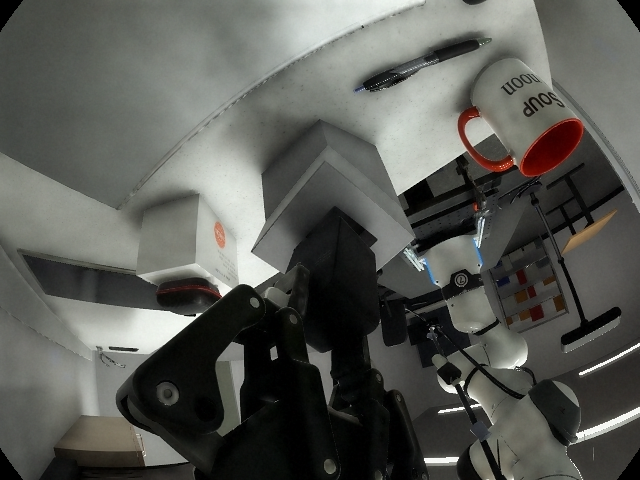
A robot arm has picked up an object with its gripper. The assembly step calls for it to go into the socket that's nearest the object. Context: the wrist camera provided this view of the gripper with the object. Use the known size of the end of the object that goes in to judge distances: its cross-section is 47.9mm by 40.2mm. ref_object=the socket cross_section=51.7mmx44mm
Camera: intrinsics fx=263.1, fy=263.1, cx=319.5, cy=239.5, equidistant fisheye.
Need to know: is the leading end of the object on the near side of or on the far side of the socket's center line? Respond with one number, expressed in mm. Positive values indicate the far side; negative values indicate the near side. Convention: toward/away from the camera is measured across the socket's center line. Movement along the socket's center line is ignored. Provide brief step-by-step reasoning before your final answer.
Leading end at (334, 248), socket at (334, 245)
Gap along the axis ≈ 4.6 mm
Pushed straight in, it lands at (334, 245)
Its miss has a component of 0.2 px to the far side
Scale that way ≈ 1.09 px/mm
Offset = 0.2 / 1.09 = 0.2 mm
=> 0.2
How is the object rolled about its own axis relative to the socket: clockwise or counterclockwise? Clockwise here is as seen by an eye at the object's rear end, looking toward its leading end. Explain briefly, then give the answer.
Across its leading end, its midline runs from (316, 230) to (350, 265)
Matched to the socket, that would run from (313, 233) to (353, 263)
So it's rolled about 9° clockwise
=> clockwise
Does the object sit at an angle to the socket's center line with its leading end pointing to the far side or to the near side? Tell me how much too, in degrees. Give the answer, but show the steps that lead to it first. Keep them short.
Leading end at (334, 248)
50 mm back along its center line: (328, 294)
If it were straight, that would be at (332, 294)
The difference has a component of 0.1 px to the far side
At about 1.19 px/mm, that's 0.1 / 1.19 = 0.1 mm
Its rear end leans asin(0.1 / 50) = 0° that way
=> 0°
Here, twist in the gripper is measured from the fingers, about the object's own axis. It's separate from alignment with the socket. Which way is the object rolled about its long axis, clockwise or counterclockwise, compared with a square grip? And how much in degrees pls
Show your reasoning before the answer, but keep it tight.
Across its leading end, its midline runs from (316, 230) to (350, 265)
Square in the fingers, that would run from (316, 231) to (351, 265)
So it's rolled about 1° clockwise
=> clockwise, 1°
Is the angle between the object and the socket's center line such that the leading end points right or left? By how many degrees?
right, 3°
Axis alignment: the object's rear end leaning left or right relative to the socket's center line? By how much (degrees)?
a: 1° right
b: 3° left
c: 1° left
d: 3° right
b
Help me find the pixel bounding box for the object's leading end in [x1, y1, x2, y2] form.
[296, 214, 372, 277]
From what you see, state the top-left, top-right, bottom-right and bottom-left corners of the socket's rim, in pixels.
(334, 205), (378, 239), (334, 279), (292, 250)
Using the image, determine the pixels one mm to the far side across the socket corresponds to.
1.1
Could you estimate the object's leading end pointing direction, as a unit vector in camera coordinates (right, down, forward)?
[0.12, -0.52, 0.84]
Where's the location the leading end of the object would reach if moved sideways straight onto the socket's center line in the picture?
(334, 248)
